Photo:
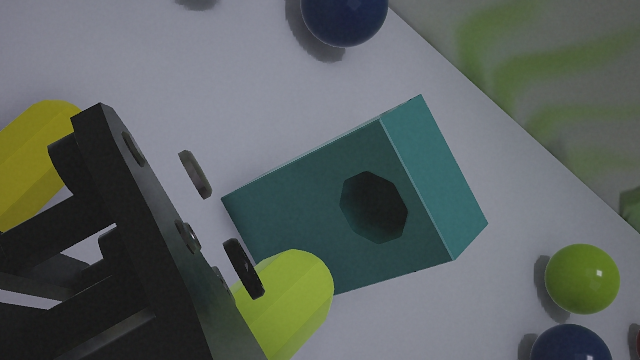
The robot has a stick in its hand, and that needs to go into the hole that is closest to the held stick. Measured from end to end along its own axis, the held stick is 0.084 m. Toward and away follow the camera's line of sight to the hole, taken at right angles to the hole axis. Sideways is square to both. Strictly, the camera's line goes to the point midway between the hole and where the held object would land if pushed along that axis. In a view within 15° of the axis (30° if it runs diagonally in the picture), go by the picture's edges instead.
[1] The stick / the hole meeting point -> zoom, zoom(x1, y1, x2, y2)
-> zoom(200, 70, 490, 360)
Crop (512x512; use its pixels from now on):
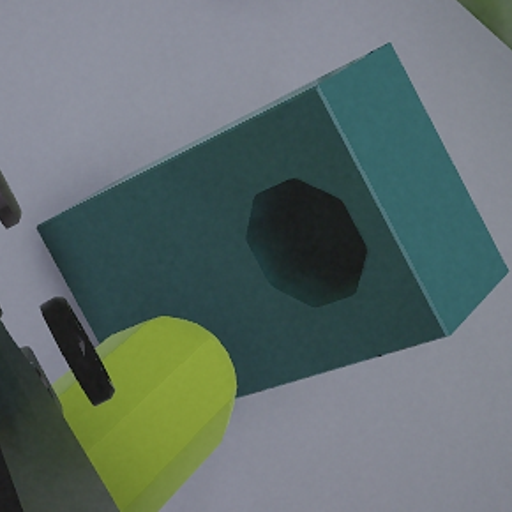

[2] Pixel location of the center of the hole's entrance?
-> [304, 244]

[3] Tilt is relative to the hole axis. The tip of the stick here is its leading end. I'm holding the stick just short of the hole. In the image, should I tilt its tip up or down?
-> Down

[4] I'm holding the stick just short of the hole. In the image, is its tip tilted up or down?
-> Up

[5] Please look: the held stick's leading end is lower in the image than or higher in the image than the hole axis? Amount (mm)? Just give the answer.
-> Lower, 3 mm

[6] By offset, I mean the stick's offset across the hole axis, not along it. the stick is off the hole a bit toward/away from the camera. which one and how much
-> away, 6 mm

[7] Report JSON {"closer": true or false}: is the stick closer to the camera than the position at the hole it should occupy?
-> {"closer": false}

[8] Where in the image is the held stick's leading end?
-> [190, 364]

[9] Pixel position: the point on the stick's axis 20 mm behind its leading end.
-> [108, 442]

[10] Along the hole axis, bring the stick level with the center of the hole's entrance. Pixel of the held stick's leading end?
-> [295, 279]

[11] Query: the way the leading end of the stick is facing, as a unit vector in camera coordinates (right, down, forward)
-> [0.49, -0.36, 0.79]

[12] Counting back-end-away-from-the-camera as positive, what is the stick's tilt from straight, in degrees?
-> -3 degrees

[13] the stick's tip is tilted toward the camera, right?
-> no
